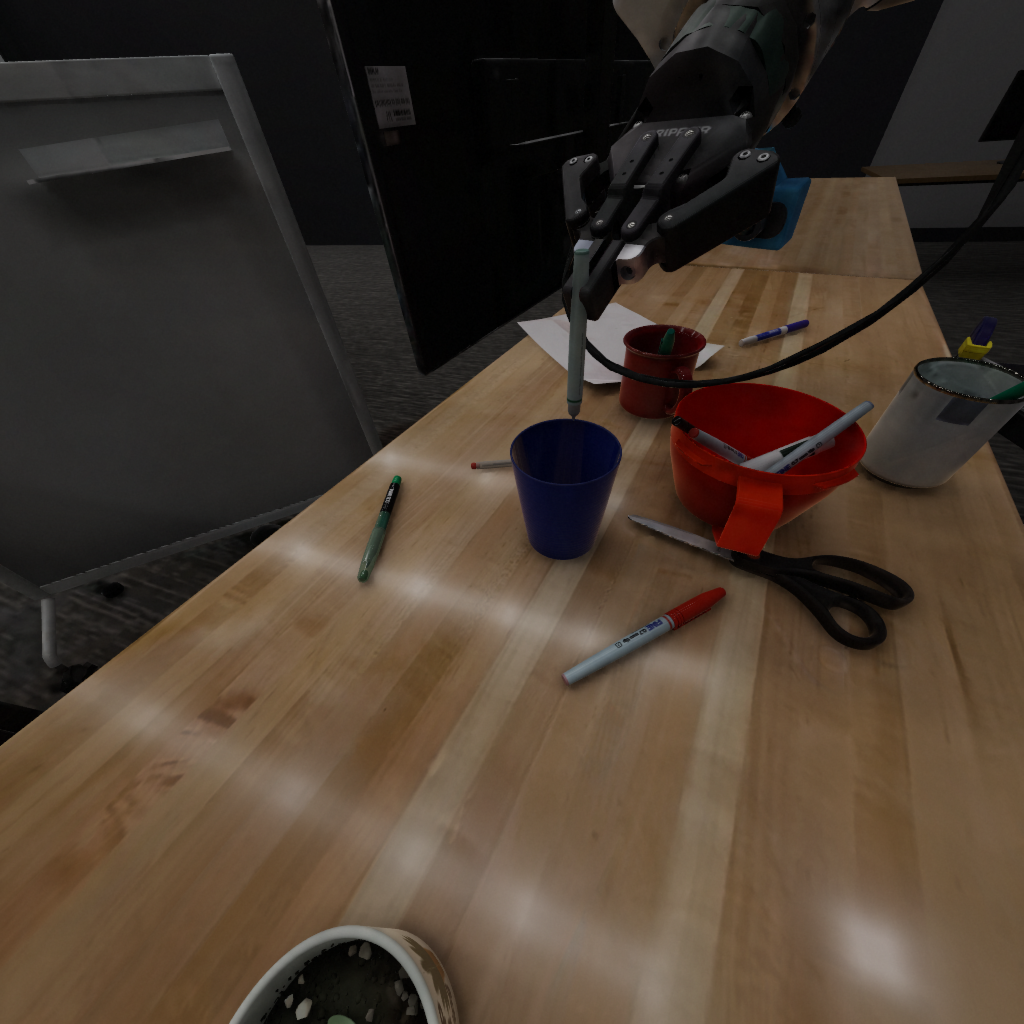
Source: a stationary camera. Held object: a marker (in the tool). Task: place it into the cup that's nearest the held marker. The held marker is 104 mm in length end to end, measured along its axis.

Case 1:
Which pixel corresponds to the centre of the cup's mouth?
(565, 448)

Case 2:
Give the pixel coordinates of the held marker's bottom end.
(573, 420)

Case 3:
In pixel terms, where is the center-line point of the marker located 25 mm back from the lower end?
(575, 388)

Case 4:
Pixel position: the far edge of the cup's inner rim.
(566, 419)

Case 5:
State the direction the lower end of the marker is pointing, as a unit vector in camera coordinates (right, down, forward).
[0.07, 0.70, 0.71]

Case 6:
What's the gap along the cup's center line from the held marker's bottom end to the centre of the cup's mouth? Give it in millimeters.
17.2 mm

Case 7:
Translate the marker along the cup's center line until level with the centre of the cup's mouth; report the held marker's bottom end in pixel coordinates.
(572, 440)

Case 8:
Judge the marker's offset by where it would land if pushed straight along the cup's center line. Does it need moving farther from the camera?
No.

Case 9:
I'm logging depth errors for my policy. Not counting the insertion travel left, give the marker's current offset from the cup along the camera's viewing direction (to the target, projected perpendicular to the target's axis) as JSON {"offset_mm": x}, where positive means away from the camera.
{"offset_mm": 10.5}

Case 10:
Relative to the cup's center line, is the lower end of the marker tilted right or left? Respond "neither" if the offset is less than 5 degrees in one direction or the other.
neither

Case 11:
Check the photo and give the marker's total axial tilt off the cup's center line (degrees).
0
